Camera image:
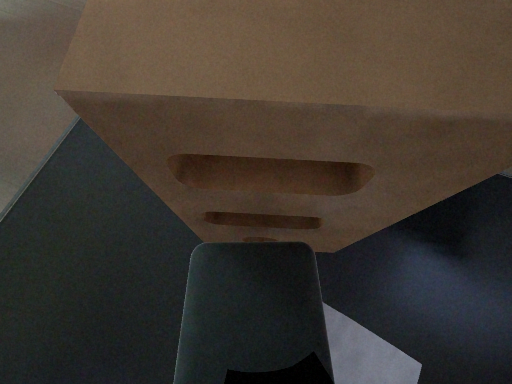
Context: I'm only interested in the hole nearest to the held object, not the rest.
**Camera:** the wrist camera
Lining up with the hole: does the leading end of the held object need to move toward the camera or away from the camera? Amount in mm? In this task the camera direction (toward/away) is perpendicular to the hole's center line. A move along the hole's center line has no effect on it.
Unclear from this view: somewhere between 12 mm toward and 1 mm toward. A closer look or another angle would help.
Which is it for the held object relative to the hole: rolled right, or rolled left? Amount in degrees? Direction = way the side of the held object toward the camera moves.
Left, 1 degree
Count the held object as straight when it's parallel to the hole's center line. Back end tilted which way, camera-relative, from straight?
Toward the camera.
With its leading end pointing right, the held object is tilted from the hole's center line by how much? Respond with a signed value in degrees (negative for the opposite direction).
-4
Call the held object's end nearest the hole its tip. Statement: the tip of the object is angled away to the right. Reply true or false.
false
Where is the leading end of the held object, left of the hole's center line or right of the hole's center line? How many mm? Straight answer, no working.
Left, 5 mm
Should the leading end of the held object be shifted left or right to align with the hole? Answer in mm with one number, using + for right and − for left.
5
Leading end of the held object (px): [253, 247]
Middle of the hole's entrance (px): [262, 221]
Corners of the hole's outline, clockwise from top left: [197, 210], [330, 217], [317, 230], [206, 224]
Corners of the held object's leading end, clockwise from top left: [199, 239], [307, 238], [301, 253], [204, 254]
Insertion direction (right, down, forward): [0.05, -0.94, 0.35]
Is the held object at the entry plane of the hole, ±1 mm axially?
No
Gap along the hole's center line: 14 mm
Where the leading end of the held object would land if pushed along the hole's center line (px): [254, 223]
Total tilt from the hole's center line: 17 degrees
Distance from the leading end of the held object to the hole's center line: 8 mm
